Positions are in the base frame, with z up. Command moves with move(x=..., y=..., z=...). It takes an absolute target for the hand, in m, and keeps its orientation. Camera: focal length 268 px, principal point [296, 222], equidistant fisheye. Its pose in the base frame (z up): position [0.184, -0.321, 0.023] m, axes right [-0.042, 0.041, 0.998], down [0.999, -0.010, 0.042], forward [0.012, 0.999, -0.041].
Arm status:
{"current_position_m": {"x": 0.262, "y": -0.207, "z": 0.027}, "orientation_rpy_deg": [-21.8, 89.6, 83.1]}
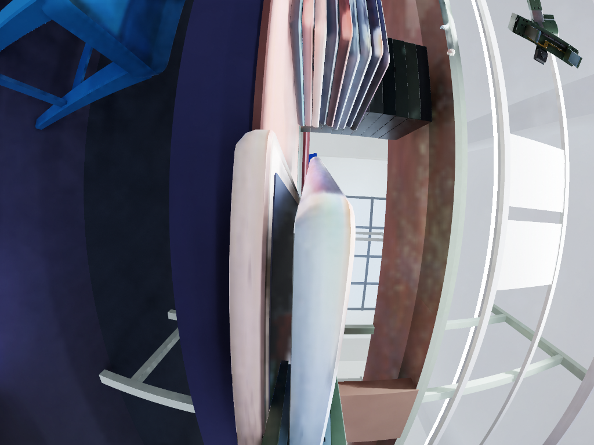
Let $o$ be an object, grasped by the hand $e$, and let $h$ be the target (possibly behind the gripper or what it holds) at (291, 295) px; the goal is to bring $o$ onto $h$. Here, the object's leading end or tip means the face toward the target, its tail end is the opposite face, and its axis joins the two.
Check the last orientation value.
[-21.8, 89.6, 83.1]

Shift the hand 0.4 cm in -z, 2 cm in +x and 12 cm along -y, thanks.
move(x=0.282, y=-0.327, z=0.023)
